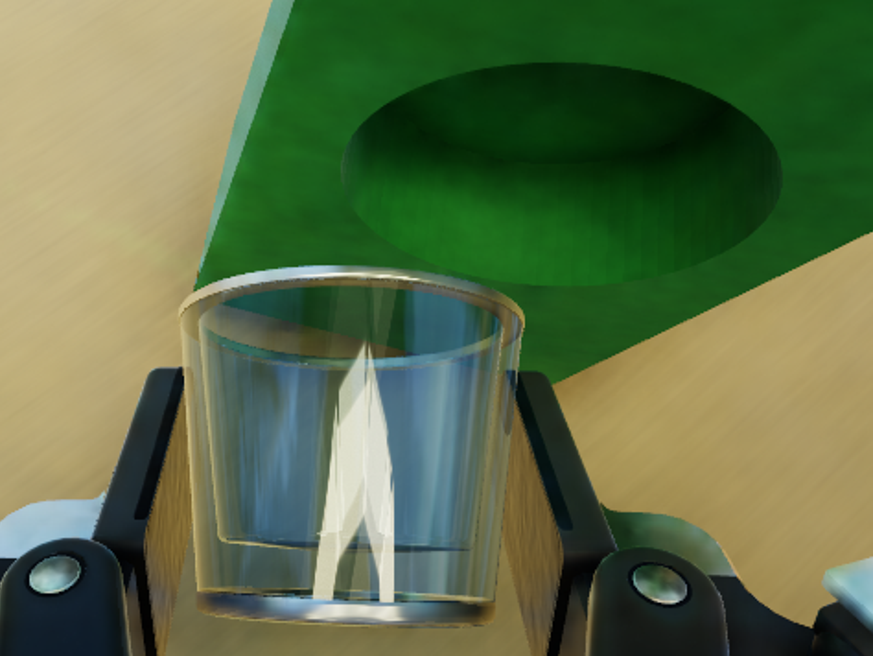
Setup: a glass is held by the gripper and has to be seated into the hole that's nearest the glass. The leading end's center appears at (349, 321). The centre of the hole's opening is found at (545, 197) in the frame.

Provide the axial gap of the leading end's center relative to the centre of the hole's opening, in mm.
14 mm

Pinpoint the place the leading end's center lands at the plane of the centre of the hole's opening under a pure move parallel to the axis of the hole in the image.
(363, 236)

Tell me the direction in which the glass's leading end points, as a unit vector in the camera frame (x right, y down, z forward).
[0.03, -0.95, 0.30]

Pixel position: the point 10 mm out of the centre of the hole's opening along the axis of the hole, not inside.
(540, 266)

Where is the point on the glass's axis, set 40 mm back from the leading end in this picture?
(344, 614)

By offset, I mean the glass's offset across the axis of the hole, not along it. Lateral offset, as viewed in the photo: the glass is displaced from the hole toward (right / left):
Left

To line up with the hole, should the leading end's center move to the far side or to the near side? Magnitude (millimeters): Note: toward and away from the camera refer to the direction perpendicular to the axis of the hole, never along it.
near side, 16 mm

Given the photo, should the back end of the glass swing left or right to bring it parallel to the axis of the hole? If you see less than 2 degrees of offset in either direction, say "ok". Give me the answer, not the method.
left

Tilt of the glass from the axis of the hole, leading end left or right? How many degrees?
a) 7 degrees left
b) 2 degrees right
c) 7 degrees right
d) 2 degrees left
a

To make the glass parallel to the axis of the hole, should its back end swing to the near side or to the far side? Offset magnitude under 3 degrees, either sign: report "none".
near side

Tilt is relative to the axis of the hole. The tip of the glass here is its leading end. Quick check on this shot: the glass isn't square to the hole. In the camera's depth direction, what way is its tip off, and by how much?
Toward the camera, 6°
